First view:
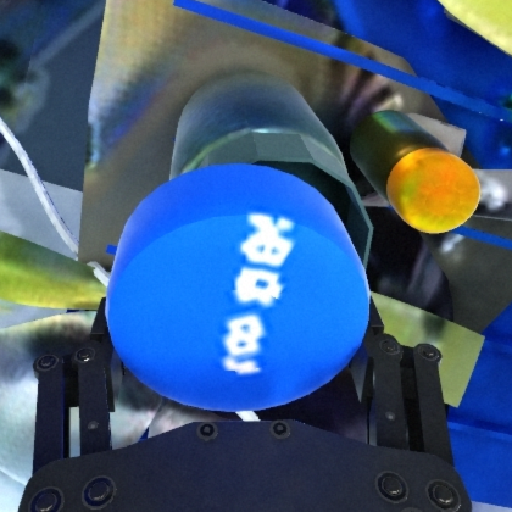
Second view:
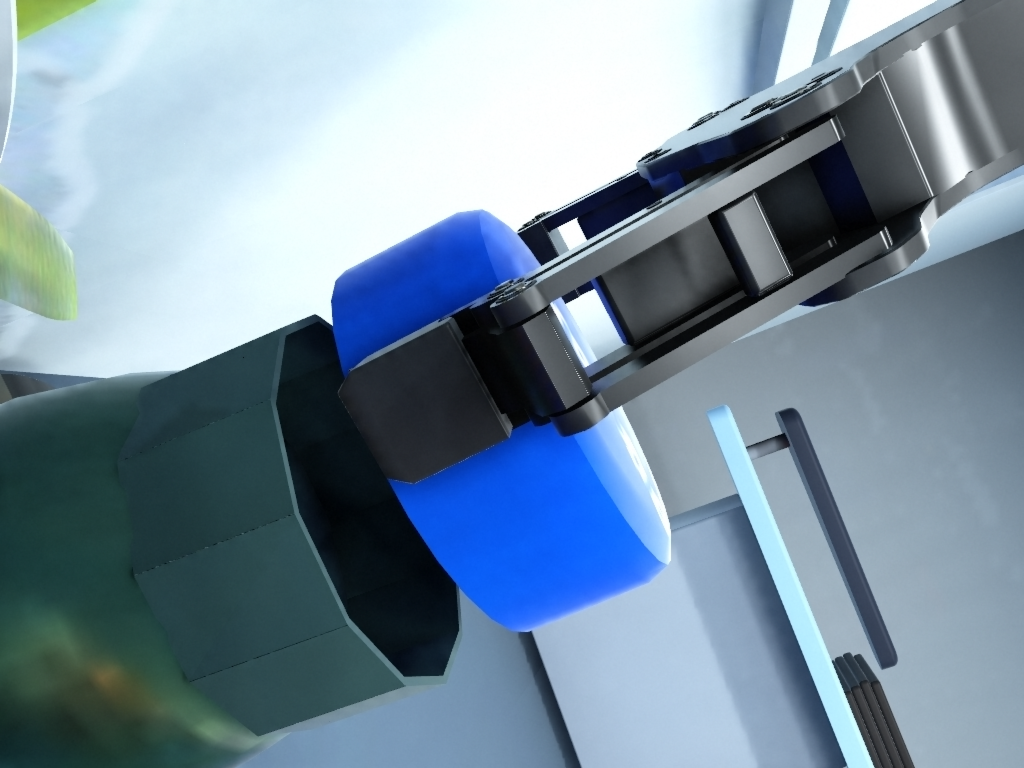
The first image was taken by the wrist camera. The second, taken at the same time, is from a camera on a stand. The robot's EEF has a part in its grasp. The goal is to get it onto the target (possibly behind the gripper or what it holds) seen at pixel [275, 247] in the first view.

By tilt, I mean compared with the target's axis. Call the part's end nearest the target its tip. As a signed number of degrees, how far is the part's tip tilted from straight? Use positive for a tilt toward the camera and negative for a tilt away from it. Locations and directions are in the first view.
+5°

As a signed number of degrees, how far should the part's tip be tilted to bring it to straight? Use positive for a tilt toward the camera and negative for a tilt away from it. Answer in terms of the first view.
-5°

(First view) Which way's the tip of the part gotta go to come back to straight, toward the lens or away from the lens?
Away

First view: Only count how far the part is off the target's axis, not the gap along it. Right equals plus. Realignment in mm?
14.5 mm

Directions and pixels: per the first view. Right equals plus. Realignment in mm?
14.5 mm

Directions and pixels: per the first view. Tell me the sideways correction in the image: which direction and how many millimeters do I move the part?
Right, 14.5 mm

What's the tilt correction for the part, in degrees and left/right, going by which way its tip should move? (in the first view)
2° left

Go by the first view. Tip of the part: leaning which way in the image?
Right
